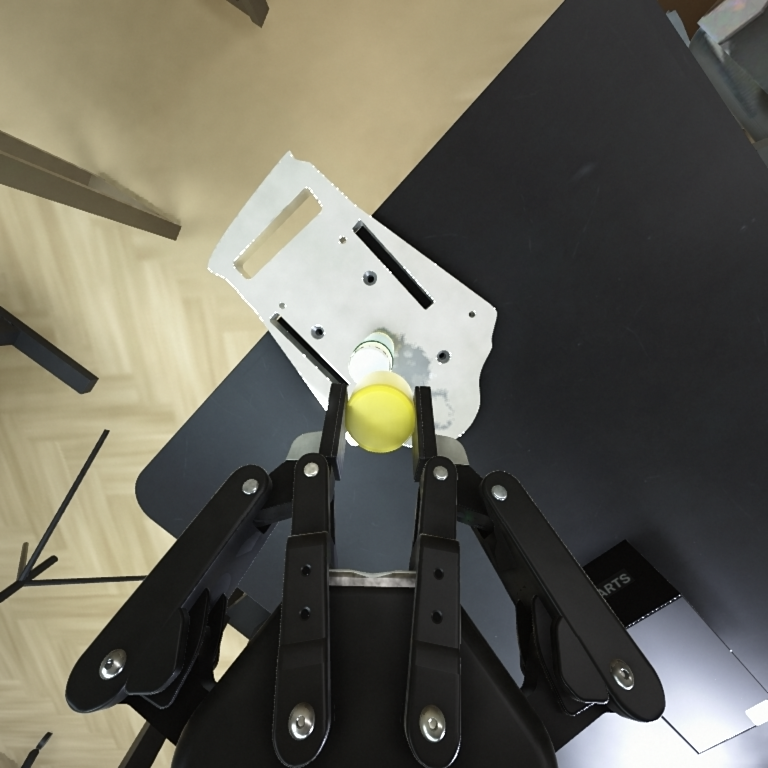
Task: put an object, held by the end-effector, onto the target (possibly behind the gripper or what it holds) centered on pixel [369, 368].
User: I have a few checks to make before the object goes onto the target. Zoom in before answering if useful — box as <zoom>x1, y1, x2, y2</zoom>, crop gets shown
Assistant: <zoom>300, 330, 430, 460</zoom>
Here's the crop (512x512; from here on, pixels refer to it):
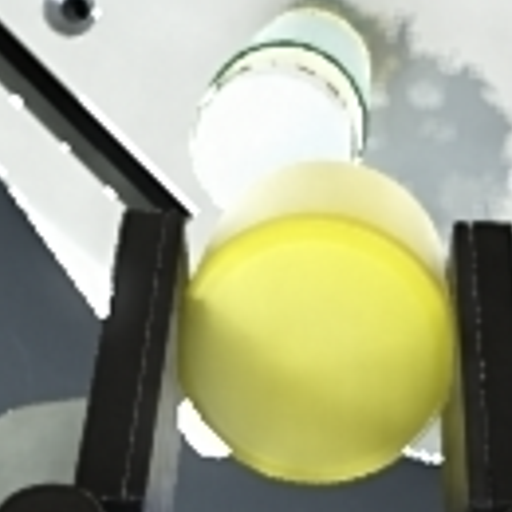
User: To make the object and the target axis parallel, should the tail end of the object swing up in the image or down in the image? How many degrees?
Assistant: 0°
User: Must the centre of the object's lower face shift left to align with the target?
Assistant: yes
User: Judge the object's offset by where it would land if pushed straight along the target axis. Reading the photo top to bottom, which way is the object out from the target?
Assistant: Toward the bottom
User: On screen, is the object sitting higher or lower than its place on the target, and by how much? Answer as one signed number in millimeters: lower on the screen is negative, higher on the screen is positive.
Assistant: -10.7 mm
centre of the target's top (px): (272, 150)
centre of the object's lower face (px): (324, 276)
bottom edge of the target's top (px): (273, 227)
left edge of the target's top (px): (193, 150)
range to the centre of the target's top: 18.7 cm
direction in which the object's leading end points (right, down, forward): [0.03, -0.24, 0.97]
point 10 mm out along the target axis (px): (267, 162)
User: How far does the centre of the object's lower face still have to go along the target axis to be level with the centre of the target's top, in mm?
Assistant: Can't tell exactly from nearly end-on: probably 26 to 46 mm. A look from the side would settle it.
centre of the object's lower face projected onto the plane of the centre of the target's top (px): (332, 218)
